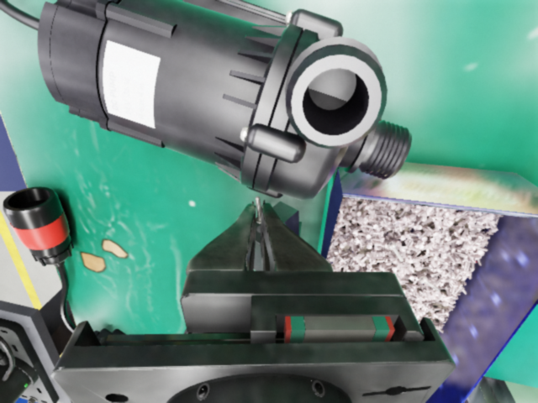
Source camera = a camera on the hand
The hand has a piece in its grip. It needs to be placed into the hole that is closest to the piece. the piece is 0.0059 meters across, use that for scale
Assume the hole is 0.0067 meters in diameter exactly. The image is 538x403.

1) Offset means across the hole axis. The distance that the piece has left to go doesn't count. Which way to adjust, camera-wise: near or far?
Near.
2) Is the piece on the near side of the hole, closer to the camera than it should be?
No
